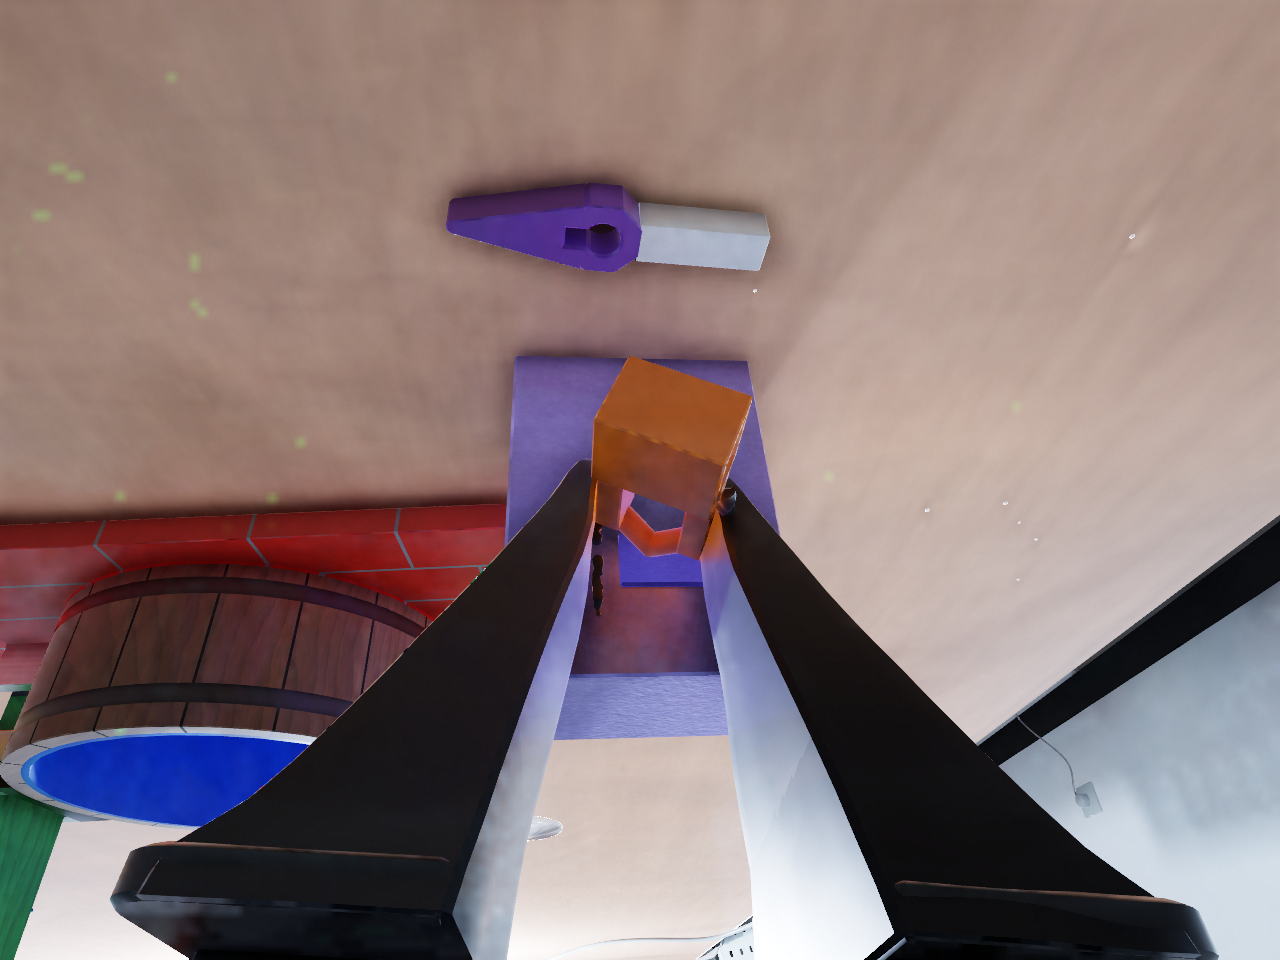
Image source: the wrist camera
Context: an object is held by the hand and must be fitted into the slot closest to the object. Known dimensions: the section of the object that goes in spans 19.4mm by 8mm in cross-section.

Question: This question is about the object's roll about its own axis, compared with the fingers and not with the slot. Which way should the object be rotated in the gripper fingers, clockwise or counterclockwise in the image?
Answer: Counterclockwise

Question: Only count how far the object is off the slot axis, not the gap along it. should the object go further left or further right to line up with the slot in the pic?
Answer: further right

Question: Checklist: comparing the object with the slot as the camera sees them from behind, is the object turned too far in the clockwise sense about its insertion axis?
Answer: Yes

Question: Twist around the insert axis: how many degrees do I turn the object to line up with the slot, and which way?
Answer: 24°, counterclockwise

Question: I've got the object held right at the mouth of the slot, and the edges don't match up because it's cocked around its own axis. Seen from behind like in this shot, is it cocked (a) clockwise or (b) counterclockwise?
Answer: a
